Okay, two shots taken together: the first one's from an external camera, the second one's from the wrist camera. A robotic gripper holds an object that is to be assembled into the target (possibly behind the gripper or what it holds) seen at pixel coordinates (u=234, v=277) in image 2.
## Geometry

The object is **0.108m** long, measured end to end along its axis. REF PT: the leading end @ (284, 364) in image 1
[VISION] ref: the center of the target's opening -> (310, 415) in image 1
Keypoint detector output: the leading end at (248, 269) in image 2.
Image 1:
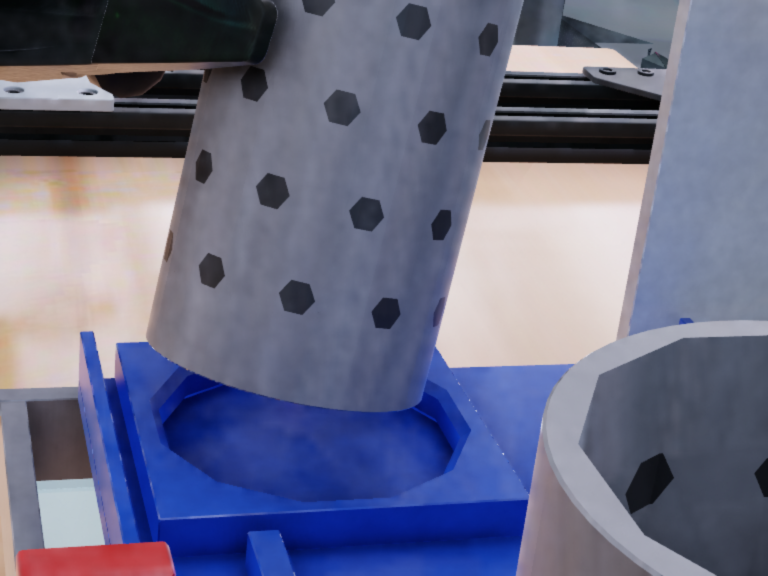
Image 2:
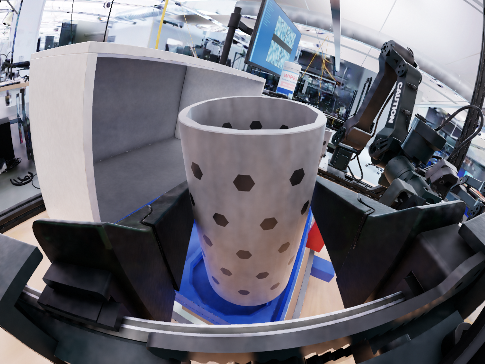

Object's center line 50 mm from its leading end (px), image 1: (341, 127)
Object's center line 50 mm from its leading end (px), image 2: (250, 218)
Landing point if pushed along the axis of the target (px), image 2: (243, 279)
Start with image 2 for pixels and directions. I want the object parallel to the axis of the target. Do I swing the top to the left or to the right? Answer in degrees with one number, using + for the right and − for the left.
12
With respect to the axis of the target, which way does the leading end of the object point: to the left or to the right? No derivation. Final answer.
Right
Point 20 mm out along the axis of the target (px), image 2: (240, 260)
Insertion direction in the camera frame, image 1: [-0.11, 0.90, 0.41]
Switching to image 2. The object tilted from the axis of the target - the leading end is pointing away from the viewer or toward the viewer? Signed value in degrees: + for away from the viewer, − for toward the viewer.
10
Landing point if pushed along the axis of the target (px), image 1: (279, 421)
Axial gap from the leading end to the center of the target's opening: 13 mm
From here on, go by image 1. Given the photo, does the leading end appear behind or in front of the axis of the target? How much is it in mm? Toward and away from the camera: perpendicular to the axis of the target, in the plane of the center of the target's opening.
In front, 4 mm
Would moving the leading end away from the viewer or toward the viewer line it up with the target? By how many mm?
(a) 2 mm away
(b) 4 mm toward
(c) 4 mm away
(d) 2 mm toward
c
